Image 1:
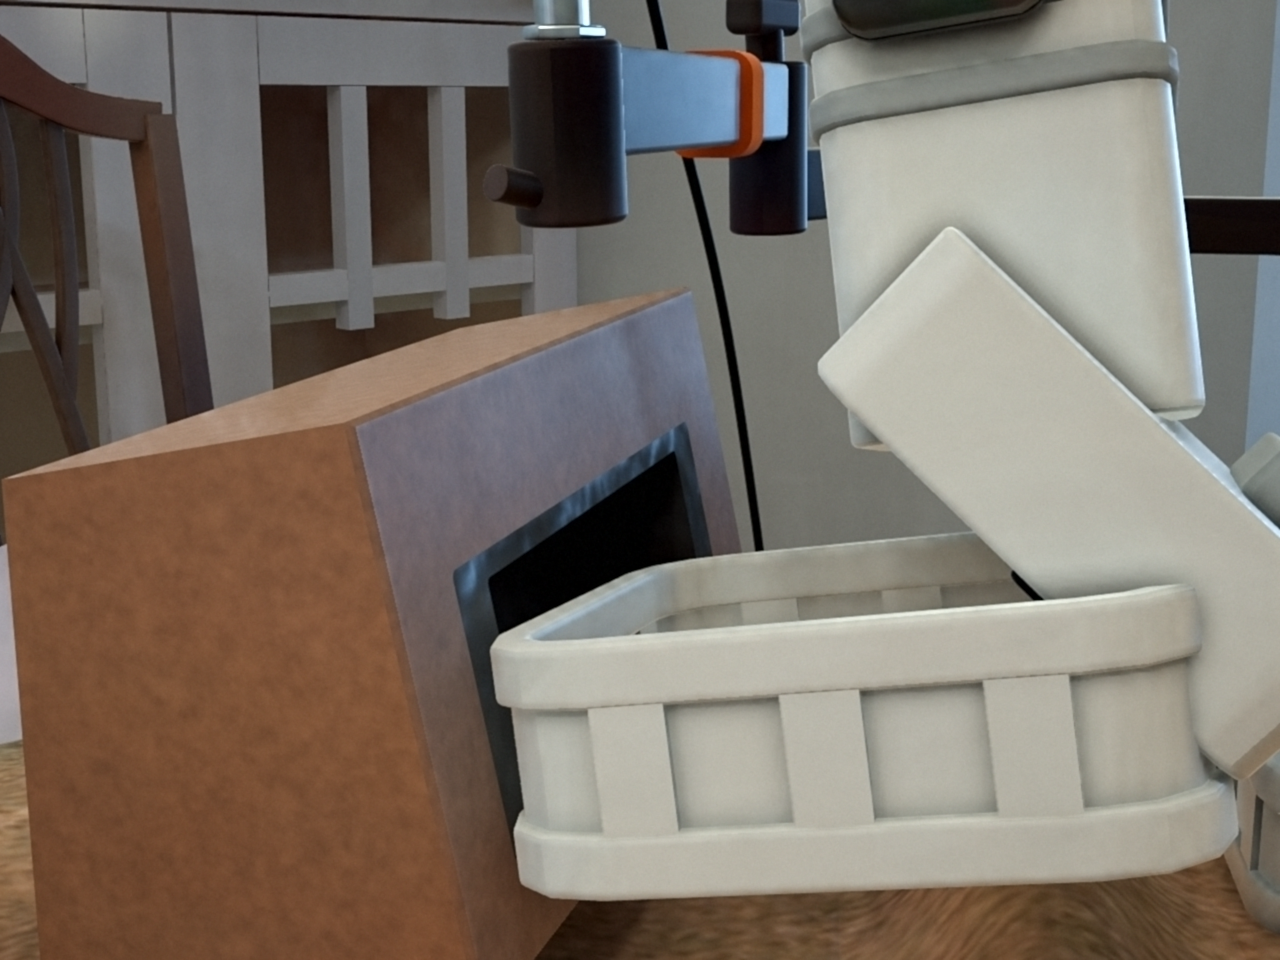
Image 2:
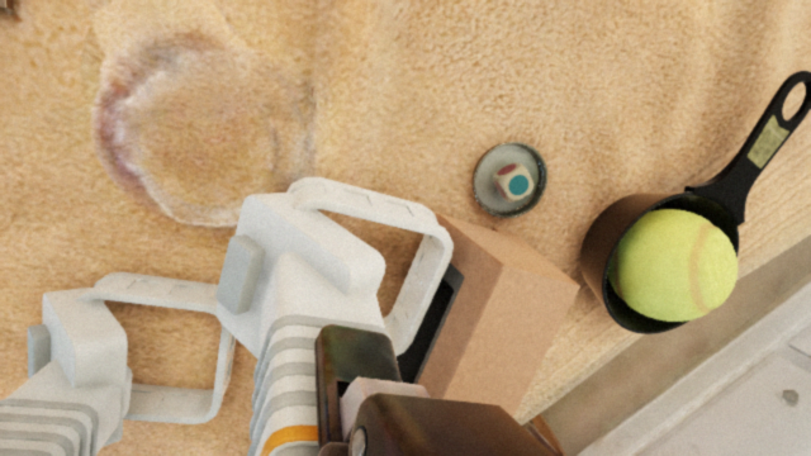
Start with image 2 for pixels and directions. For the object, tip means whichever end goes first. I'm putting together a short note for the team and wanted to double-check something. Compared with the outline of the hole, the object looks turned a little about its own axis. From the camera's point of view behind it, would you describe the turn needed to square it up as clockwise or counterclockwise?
Counterclockwise
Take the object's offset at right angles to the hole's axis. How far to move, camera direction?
8.4 mm away from the camera.
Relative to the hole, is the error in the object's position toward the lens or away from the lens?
Toward the lens
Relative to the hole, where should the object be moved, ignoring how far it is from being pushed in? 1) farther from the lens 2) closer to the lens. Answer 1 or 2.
1
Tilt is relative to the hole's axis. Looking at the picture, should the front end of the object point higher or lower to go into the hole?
lower
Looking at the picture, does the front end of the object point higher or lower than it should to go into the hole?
higher
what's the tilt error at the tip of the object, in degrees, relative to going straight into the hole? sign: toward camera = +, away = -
+3.4°
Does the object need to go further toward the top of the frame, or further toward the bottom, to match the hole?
Further toward the bottom
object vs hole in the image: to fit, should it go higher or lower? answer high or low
low
